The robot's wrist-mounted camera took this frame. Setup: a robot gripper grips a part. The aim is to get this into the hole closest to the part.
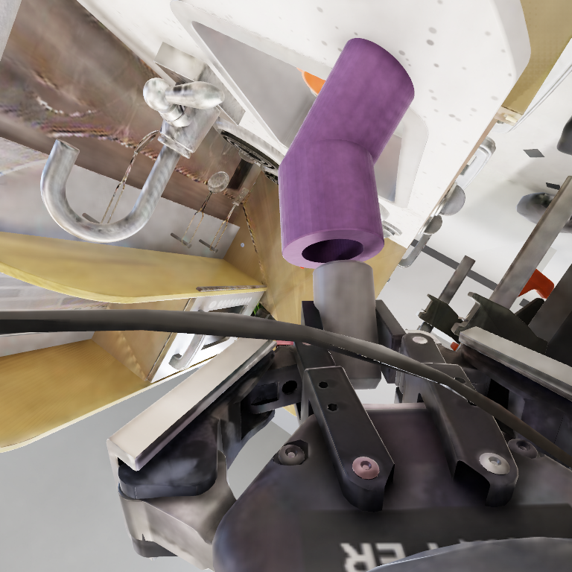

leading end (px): (342, 268)
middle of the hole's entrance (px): (332, 251)
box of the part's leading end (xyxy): [313, 258, 371, 276]
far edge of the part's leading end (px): (342, 276)
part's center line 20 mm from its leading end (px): (344, 310)
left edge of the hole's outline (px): (301, 255)
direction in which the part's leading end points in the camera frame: [-0.01, -0.96, 0.26]
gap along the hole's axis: 6.7 mm
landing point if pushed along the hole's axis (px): (340, 254)
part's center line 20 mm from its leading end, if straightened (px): (346, 309)
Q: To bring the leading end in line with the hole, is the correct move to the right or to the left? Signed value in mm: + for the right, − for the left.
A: -3.6
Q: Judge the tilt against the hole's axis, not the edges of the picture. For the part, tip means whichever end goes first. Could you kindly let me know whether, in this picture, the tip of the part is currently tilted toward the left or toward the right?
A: The tip is tilted toward the right.
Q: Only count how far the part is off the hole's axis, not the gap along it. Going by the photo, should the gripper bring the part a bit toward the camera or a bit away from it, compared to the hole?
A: A bit toward the camera, 4.8 mm.
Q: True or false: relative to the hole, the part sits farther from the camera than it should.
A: True
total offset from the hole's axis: 6.0 mm
